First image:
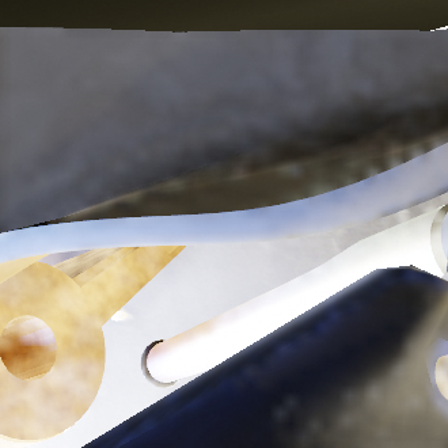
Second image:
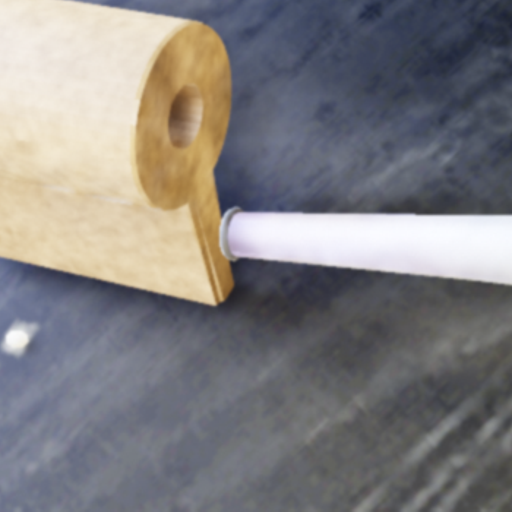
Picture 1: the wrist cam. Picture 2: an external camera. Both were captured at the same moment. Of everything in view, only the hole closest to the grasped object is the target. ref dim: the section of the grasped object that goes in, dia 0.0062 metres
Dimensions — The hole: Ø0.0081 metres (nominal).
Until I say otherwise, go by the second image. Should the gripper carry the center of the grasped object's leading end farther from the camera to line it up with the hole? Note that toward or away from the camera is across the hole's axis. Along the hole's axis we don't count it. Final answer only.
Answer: yes
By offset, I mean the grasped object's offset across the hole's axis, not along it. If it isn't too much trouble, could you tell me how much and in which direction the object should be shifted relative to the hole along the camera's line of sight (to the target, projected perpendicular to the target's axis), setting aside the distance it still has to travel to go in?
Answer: 1.6 mm away from the camera
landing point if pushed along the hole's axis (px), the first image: (110, 381)
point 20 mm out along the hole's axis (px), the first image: (133, 310)
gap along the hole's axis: 10.0 mm
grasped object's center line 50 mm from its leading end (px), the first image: (412, 266)
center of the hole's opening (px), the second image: (185, 116)
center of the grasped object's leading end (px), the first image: (160, 364)
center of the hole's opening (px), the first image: (28, 348)
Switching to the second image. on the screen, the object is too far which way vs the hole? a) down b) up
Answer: a
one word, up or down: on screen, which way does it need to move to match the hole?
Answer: up
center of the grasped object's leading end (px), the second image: (231, 233)
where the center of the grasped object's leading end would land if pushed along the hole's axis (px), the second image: (156, 218)
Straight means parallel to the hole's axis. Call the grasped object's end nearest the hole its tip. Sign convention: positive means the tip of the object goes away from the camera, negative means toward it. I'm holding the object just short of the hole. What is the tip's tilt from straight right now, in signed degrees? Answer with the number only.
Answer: 2
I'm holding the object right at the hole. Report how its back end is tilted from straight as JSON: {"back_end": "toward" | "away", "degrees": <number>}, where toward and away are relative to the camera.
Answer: {"back_end": "toward", "degrees": 2}
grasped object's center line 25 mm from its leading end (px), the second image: (431, 245)
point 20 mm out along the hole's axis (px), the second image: (335, 144)
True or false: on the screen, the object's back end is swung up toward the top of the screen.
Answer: True
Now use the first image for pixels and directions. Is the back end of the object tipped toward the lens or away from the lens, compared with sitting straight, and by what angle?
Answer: Toward the lens, 7°
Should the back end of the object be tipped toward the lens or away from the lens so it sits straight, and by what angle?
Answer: Away from the lens, 7°
